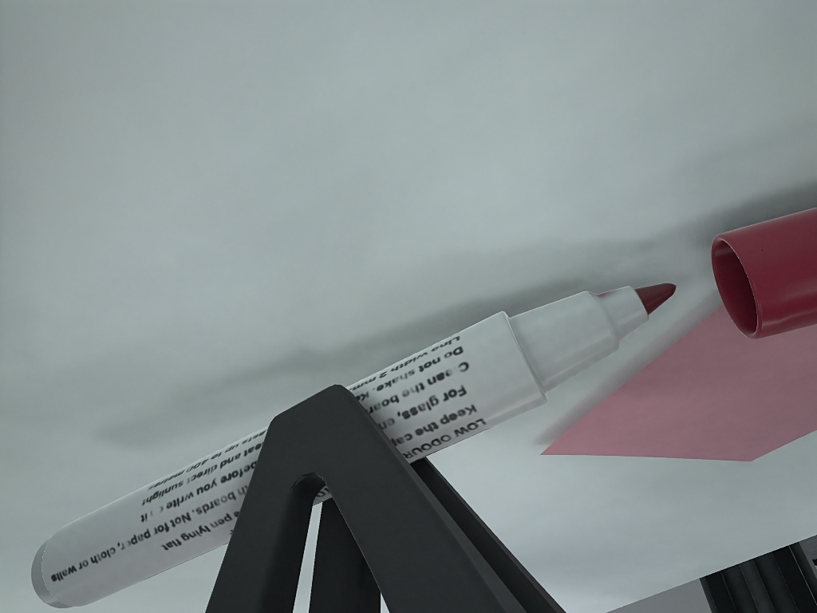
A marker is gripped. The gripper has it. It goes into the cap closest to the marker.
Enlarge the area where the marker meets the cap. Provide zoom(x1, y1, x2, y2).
zoom(470, 70, 810, 410)
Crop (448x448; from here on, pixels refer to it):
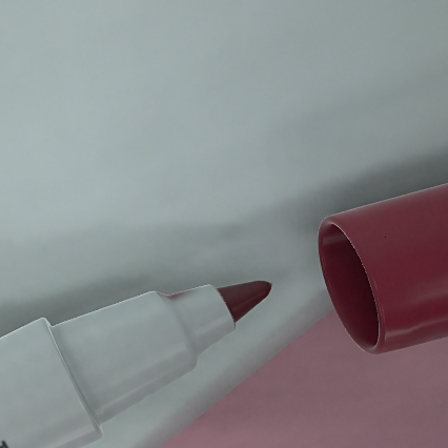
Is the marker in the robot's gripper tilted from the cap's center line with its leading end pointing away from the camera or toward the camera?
away
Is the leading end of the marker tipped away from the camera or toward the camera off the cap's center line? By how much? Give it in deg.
away, 3°
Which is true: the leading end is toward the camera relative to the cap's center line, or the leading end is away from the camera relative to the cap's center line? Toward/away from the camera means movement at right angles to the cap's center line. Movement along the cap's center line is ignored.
away
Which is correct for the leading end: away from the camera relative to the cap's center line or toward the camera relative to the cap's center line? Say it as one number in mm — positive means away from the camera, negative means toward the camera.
3
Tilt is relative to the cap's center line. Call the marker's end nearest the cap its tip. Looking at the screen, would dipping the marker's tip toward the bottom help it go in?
Yes
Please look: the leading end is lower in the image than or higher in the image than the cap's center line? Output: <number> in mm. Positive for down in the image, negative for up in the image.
-2
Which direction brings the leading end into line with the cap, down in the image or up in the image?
down
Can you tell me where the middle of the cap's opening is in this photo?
(346, 285)
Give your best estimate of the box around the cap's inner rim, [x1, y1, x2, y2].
[319, 225, 377, 347]
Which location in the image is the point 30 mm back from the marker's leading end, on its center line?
(38, 392)
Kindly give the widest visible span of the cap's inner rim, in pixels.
129 px
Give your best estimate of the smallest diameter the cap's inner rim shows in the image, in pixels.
40 px
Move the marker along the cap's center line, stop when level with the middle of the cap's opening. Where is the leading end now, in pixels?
(330, 267)
